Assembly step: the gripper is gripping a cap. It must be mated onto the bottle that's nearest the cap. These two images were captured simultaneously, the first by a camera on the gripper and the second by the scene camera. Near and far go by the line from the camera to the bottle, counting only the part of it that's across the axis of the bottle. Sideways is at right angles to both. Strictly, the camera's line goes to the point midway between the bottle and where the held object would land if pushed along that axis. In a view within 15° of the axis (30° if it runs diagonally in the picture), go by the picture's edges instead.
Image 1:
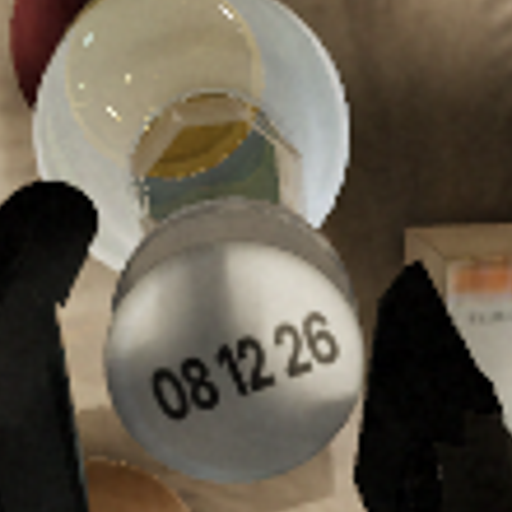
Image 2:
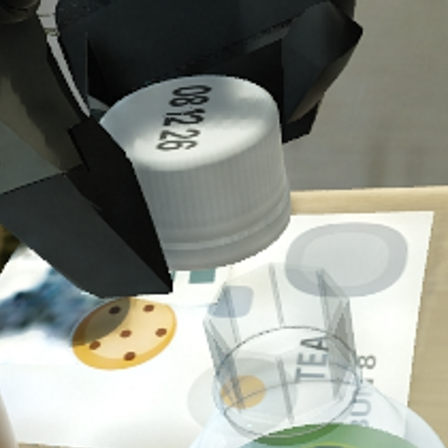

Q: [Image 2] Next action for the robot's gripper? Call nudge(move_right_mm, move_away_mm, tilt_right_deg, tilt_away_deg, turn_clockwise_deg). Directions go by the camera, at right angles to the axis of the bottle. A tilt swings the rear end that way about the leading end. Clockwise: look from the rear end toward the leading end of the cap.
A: nudge(9.5, -6.9, -4, -5, 0)
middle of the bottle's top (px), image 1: [222, 199]
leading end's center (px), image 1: [234, 313]
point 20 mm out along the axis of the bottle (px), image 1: [239, 232]
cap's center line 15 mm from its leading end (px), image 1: [235, 351]
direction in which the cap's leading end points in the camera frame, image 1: [-0.04, -0.32, 0.94]
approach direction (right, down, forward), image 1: [-0.16, -0.33, 0.93]
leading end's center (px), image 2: [201, 222]
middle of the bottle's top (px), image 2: [274, 309]
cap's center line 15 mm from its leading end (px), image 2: [190, 146]
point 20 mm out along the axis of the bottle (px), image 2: [257, 222]
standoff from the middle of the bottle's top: 17.7 mm
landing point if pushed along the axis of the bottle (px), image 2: [218, 296]
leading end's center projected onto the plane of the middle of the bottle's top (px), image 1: [221, 275]
